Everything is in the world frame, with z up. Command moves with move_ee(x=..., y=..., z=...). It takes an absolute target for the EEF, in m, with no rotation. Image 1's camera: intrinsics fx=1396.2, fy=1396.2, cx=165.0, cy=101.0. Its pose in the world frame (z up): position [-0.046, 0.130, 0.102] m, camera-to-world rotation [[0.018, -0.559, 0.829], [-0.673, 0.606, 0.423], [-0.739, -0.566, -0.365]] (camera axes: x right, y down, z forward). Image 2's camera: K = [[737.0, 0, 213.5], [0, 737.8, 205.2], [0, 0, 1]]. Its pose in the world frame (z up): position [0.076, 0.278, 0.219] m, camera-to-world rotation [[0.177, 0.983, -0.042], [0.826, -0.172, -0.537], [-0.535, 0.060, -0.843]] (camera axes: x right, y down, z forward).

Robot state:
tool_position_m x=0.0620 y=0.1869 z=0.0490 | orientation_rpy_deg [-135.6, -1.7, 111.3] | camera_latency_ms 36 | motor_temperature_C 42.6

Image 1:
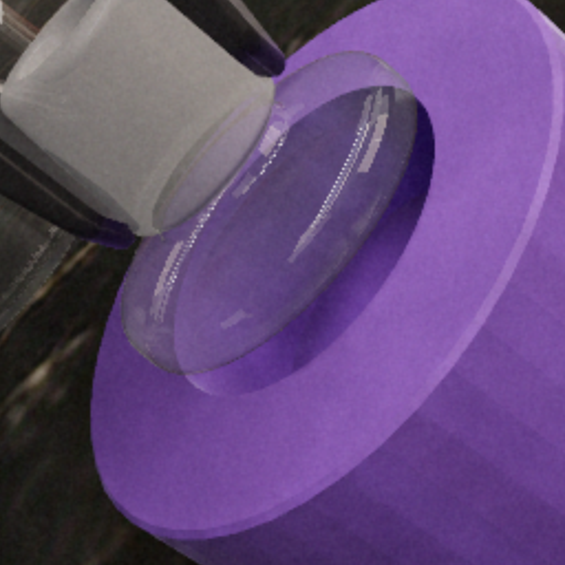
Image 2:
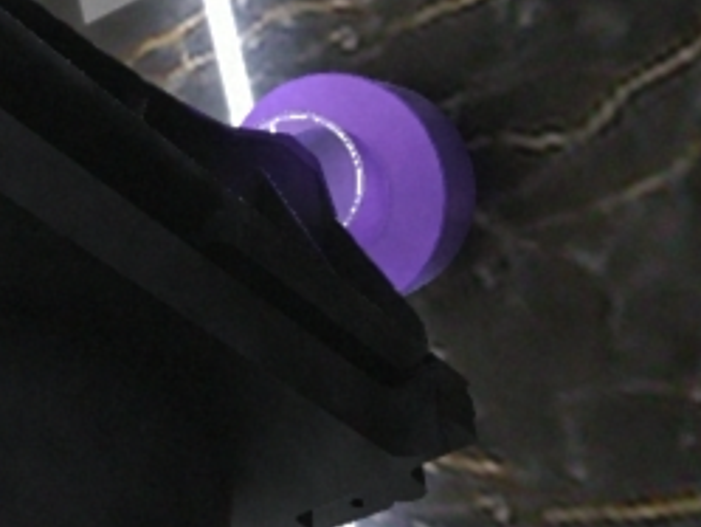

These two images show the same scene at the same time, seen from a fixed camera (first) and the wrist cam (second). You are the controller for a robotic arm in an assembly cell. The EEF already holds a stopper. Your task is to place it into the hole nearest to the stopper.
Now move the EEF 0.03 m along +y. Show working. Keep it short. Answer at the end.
Now at x=0.0620 y=0.1869 z=0.0490
Move by x=0.0000 y=0.0300 z=0.0000
x: 0.0620 + 0.0000 = 0.0620
y: 0.1869 + 0.0300 = 0.2169
z: 0.0490 + 0.0000 = 0.0490
Answer: move_ee(x=0.0620, y=0.2169, z=0.0490)
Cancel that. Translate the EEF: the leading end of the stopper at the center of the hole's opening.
move_ee(x=0.0678, y=0.1899, z=0.0438)
